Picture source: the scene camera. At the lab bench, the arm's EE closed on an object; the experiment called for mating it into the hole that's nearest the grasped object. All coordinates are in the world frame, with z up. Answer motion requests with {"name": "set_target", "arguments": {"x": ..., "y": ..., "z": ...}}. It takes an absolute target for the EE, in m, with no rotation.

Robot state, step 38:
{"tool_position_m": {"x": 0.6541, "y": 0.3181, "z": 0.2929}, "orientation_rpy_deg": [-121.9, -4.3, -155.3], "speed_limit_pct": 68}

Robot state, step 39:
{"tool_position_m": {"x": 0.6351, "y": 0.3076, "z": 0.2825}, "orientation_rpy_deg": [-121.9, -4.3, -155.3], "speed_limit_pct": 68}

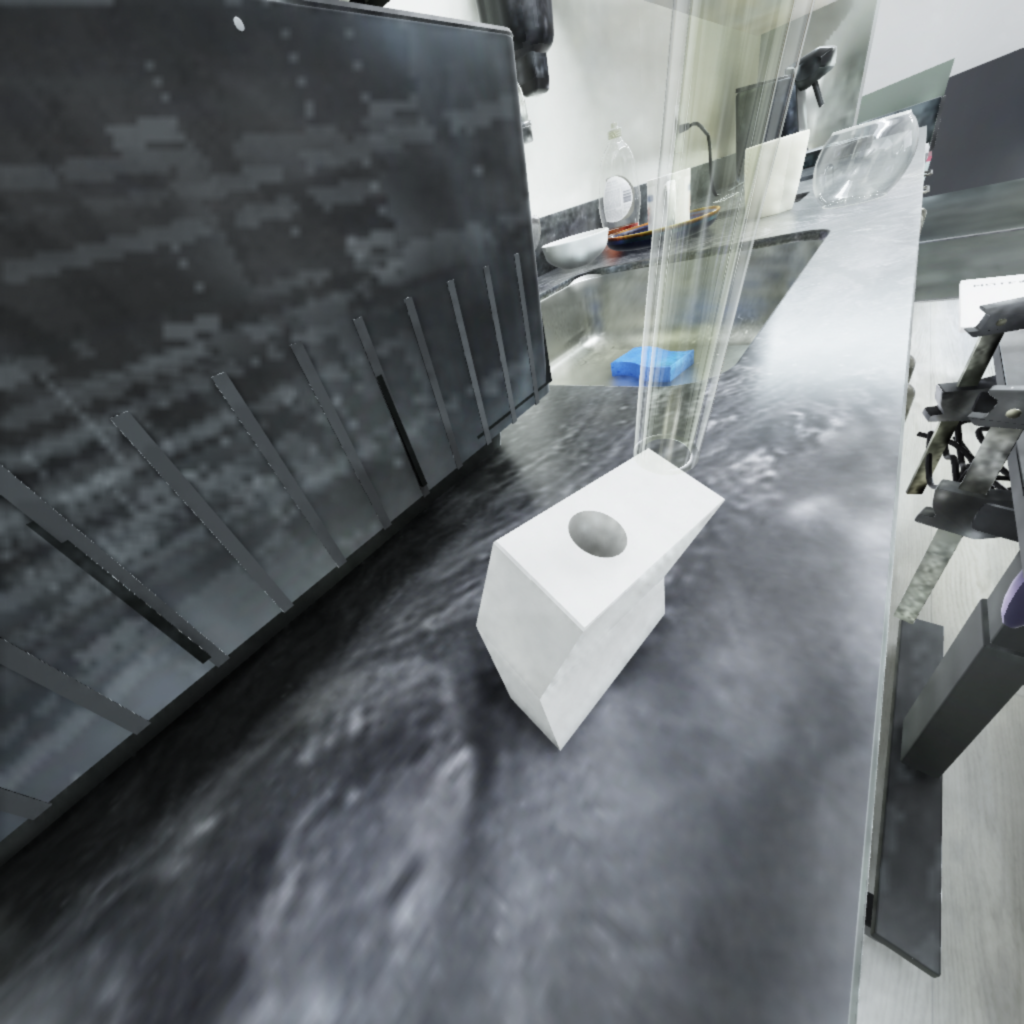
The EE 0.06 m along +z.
{"name": "set_target", "arguments": {"x": 0.6351, "y": 0.3076, "z": 0.3425}}

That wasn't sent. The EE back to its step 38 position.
{"name": "set_target", "arguments": {"x": 0.6541, "y": 0.3181, "z": 0.2929}}

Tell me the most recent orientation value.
[-121.9, -4.3, -155.3]
